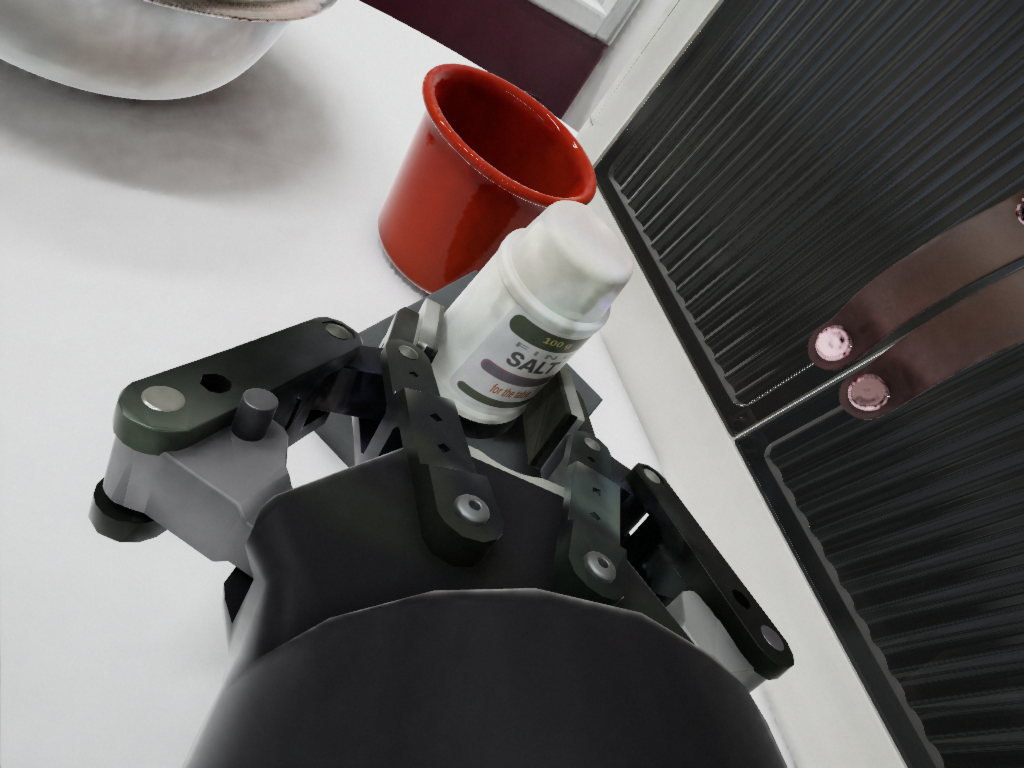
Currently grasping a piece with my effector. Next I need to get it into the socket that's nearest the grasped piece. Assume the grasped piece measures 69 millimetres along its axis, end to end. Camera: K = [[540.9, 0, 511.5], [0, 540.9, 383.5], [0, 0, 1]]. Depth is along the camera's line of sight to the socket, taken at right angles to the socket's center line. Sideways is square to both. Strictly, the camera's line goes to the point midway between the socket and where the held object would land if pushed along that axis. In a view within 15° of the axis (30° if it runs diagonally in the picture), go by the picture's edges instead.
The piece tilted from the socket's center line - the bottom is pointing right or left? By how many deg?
0°
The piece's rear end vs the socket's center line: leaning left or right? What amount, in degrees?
0°
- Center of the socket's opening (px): (466, 383)
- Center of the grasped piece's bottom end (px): (476, 369)
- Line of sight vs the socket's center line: 44°
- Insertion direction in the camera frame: [-0.51, 0.53, 0.68]
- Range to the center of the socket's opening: 19.8 cm
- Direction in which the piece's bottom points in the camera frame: [-0.51, 0.52, 0.68]
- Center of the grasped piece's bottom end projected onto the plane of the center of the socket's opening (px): (465, 382)
